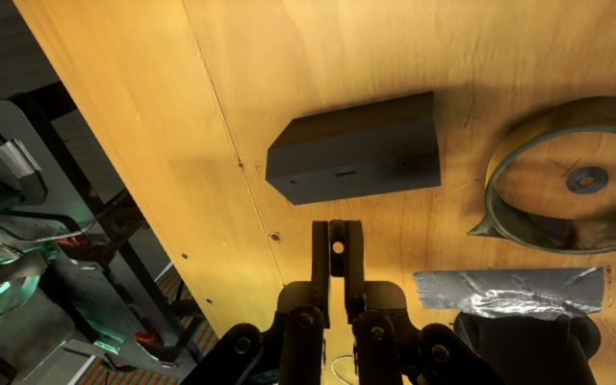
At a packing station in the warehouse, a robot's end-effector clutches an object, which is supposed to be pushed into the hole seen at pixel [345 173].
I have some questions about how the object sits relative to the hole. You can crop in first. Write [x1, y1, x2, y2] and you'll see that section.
[230, 130, 420, 320]
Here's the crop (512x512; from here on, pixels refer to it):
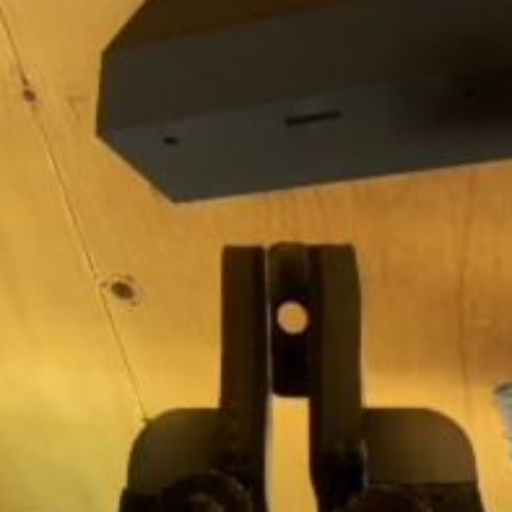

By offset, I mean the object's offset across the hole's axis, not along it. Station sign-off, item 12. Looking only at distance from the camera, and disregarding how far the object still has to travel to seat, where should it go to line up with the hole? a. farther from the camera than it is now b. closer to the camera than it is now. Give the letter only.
a

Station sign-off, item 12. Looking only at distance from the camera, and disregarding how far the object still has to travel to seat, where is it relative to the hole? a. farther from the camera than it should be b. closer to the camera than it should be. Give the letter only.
b

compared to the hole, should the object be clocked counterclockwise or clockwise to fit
counterclockwise

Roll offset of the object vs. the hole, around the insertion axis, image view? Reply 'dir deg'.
cw 27

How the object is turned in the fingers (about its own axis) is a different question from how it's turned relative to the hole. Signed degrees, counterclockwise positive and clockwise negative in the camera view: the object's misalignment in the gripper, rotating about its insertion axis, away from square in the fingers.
-10°

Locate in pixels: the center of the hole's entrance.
(311, 118)

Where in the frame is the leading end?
(291, 243)

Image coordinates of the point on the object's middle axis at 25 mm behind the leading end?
(293, 392)

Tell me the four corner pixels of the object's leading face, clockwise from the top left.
(267, 239), (317, 242), (314, 246), (265, 243)

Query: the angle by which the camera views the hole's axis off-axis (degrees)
62 deg

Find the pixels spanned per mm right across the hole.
5.1

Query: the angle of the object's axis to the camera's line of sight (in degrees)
70 deg

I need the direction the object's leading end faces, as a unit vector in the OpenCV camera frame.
[0.03, -0.91, 0.41]

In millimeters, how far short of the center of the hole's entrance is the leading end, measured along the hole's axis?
31 mm

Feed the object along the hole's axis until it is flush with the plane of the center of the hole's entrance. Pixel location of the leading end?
(288, 86)
